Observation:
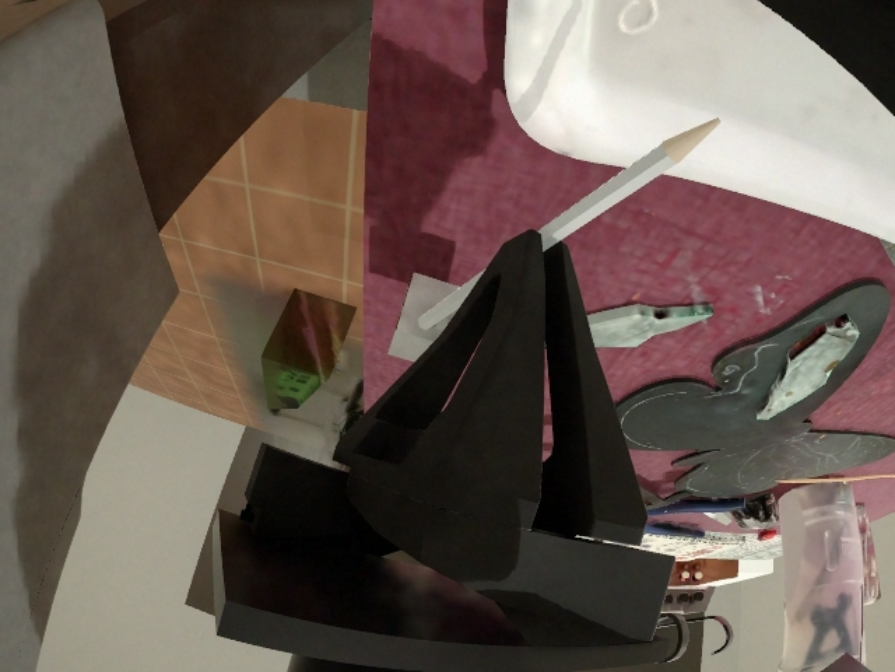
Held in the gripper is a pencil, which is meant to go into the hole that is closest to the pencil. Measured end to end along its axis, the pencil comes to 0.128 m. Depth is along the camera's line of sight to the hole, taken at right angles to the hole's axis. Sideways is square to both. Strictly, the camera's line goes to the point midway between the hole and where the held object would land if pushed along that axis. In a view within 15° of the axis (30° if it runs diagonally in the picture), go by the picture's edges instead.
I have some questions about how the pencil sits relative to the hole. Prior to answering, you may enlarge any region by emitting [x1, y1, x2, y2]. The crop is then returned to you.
[360, 280, 500, 420]
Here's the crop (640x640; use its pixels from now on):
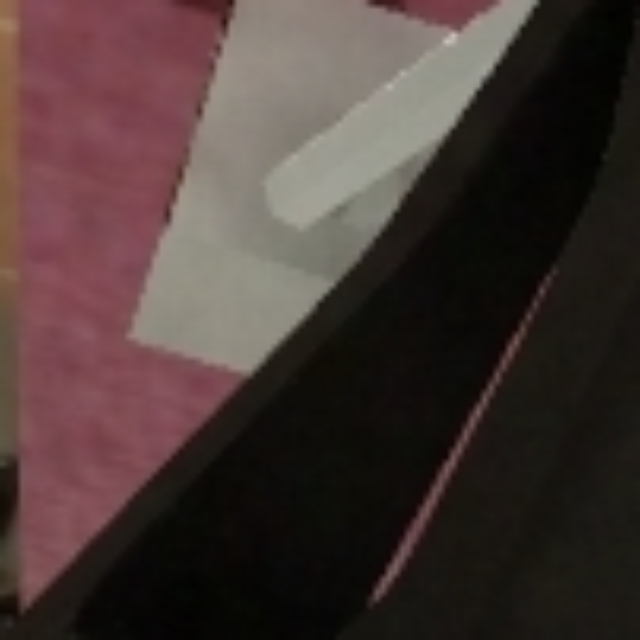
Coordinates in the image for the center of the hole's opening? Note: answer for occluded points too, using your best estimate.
(348, 174)
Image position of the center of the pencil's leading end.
(294, 194)
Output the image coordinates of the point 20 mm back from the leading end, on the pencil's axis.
(414, 108)
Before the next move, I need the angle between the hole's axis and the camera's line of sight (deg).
24.0
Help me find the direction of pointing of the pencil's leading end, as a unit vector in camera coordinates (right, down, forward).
[-0.51, 0.31, 0.80]
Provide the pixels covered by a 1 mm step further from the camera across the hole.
10.1
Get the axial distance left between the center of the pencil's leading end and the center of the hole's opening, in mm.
7.7
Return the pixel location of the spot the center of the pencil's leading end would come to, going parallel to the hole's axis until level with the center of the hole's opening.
(280, 225)
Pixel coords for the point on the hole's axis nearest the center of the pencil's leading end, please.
(365, 142)
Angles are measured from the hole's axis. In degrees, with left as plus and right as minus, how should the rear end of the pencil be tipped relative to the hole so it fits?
+16.1°
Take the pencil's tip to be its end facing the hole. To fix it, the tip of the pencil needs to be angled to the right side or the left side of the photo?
It needs to be angled to the right side.
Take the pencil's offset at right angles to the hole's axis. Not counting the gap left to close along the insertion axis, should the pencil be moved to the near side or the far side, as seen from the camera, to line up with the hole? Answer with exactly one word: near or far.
far
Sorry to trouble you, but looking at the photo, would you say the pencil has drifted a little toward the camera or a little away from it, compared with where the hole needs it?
toward
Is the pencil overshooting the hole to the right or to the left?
left
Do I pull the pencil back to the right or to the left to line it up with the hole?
right
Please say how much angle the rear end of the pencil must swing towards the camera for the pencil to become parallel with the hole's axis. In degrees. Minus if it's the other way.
+9.1
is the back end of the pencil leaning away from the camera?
yes
